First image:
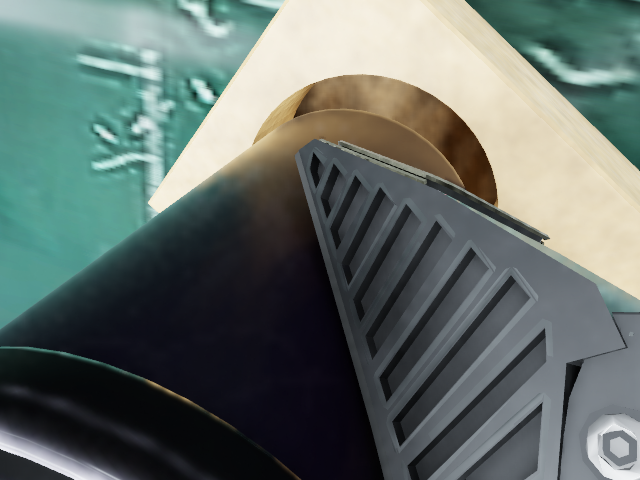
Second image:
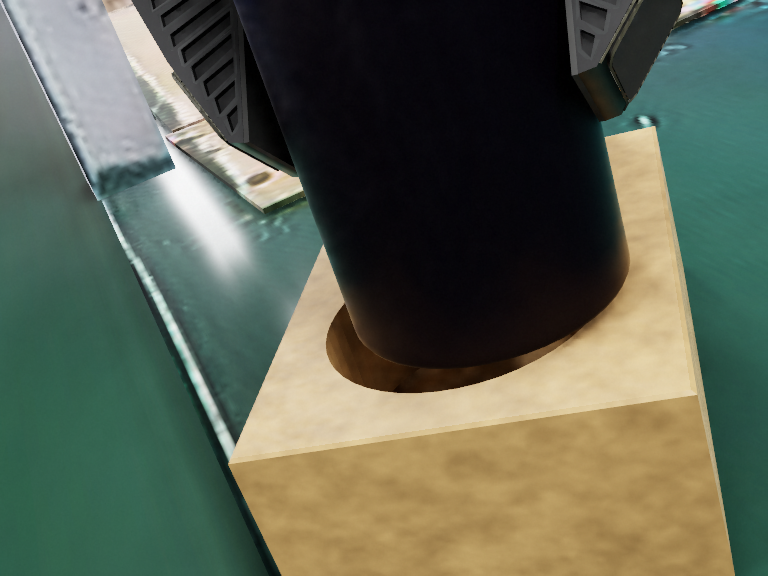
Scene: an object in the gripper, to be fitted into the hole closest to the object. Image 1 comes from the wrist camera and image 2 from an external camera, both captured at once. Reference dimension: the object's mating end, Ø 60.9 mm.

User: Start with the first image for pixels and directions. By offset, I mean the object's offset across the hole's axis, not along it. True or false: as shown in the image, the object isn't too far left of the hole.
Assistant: False
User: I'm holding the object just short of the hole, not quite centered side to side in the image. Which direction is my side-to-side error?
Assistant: Leftward.
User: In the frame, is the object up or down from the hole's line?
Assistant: It's down from the line in the frame.
